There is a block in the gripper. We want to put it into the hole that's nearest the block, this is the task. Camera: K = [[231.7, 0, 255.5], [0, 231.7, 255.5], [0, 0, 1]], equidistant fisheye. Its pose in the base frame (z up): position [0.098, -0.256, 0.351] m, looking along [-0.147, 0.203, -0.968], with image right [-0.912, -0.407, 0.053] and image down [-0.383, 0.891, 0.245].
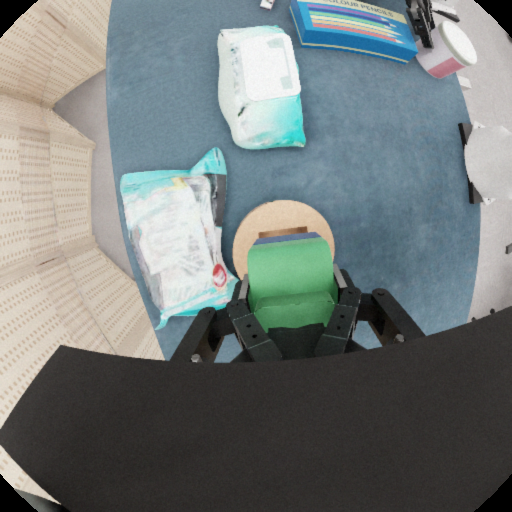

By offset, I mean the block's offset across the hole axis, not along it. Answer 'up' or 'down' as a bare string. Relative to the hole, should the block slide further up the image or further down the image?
down

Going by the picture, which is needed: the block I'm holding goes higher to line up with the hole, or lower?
lower

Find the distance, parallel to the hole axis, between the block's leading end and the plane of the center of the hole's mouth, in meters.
Can't tell exactly at this size: probably 0.037 to 0.069 m. A closer look would settle it.

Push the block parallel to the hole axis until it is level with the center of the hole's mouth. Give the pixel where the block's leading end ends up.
[280, 250]

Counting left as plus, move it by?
-7 mm

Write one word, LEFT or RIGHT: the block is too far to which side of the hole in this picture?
LEFT

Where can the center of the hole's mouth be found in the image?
[285, 253]

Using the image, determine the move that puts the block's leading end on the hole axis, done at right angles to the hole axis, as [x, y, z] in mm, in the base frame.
[-8.5, 1.1, 0.0]

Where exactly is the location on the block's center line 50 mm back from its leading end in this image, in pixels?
[291, 279]

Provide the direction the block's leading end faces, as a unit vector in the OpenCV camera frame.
[0.11, -0.22, 0.97]

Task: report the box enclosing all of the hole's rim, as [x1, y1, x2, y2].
[258, 226, 310, 279]

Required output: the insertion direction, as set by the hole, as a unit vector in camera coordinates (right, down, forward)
[-0.05, -0.25, 0.97]

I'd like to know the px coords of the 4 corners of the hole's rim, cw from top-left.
[258, 232], [307, 226], [310, 272], [264, 279]

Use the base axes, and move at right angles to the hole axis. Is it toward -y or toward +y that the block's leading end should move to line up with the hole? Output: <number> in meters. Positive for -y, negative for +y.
-0.001

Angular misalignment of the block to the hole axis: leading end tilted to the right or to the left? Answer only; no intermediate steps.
Right

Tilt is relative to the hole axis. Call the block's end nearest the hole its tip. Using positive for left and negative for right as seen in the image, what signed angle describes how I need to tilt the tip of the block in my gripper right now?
9.4°

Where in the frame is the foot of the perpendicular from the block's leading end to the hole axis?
[296, 267]

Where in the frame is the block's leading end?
[289, 263]
